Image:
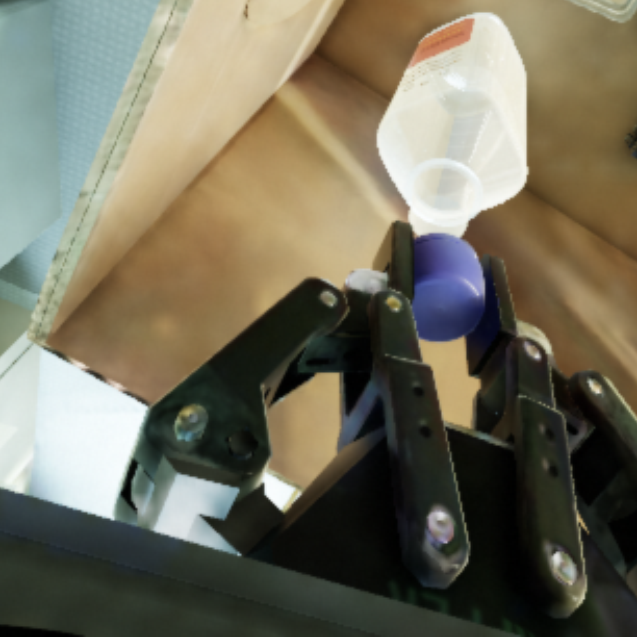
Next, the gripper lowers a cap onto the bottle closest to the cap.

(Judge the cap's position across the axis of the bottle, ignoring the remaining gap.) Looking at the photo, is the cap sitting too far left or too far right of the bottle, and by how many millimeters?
Too far right, 3.1 mm
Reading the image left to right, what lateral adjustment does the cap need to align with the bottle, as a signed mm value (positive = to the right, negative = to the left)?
-3.1 mm
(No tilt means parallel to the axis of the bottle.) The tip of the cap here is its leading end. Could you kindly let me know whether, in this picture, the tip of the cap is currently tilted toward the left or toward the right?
The tip is tilted toward the left.
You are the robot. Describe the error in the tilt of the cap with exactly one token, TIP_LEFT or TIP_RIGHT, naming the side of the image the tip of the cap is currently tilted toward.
TIP_LEFT
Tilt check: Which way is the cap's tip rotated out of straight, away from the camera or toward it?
The tip is rotated 4° away from the camera.
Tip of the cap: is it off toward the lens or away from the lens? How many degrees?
Away from the lens, 4°
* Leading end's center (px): [437, 265]
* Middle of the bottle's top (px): [437, 220]
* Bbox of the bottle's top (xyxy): [408, 195, 467, 243]
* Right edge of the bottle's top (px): [466, 226]
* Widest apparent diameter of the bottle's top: 59 px
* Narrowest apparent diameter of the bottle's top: 47 px
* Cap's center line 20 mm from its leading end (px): [439, 306]
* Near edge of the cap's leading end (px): [443, 231]
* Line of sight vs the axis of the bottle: 37 deg
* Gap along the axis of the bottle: 26.6 mm
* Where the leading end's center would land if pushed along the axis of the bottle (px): [445, 219]
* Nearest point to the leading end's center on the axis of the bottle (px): [428, 266]
